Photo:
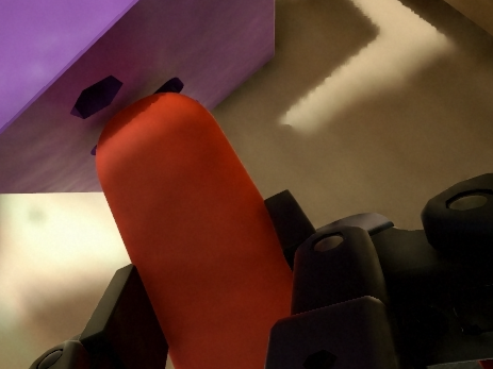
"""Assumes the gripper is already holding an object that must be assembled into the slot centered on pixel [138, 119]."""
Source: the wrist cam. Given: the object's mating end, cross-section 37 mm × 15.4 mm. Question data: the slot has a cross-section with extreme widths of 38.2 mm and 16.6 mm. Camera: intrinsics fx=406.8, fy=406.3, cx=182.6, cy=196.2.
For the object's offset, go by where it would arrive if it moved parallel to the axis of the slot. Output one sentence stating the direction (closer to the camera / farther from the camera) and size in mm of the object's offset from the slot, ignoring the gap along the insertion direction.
The object is 14.2 mm closer to the camera.
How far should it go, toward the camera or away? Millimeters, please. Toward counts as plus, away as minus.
-14.2 mm
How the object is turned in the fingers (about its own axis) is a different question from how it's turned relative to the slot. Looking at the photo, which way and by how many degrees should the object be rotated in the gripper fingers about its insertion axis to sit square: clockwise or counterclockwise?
counterclockwise, 3°
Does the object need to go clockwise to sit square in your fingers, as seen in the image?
No
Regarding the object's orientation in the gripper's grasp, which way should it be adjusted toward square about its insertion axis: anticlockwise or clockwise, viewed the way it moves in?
Anticlockwise
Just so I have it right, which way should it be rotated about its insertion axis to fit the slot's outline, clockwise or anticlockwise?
Anticlockwise
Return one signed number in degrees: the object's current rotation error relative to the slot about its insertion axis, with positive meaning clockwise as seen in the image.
4
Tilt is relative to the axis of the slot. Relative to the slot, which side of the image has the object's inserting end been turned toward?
Right
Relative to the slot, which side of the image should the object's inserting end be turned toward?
Left
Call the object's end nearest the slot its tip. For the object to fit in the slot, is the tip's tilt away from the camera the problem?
Yes
